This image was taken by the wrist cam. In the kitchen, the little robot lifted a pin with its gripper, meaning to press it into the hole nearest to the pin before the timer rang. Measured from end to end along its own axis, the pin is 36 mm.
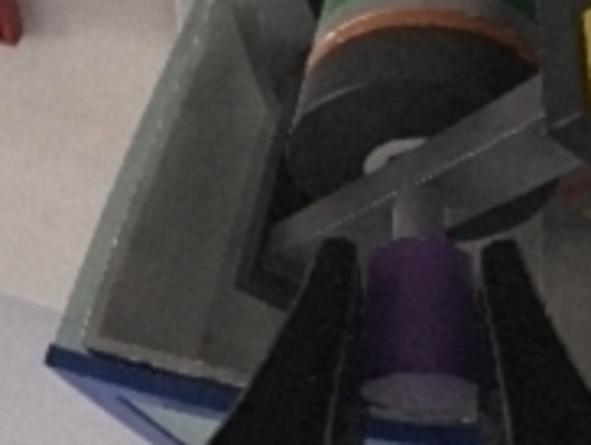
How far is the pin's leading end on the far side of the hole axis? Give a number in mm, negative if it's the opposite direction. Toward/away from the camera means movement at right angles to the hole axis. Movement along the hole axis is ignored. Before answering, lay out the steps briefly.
Leading end at (418, 191), hole at (417, 215)
Gap along the axis ≈ 0.9 mm
Pushed straight in, it lands at (419, 187)
Its miss has a component of 27.9 px closer to the camera
Scale that way ≈ 3.12 px/mm
Offset = 27.9 / 3.12 = 8.9 mm
=> -8.9

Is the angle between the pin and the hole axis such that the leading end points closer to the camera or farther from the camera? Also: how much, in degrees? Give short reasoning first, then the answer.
If it were straight, the pin would be seen about 56° from end-on
It's seen about 54° from end-on
Its rear end leans 56 - 54 = 2° closer to the camera, so its leading end points farther from the camera
=> Farther, 2°

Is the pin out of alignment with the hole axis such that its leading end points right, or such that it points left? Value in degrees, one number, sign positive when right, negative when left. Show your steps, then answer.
Leading end at (418, 191)
30 mm back along its center line: (419, 355)
If it were straight, that would be at (401, 356)
The difference has a component of 18.3 px right
At about 6.93 px/mm, that's 18.3 / 6.93 = 2.6 mm
Its rear end leans asin(2.6 / 30) = 5° that way, so its leading end points left
=> -5

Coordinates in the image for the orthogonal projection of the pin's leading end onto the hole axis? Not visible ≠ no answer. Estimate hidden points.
(417, 219)
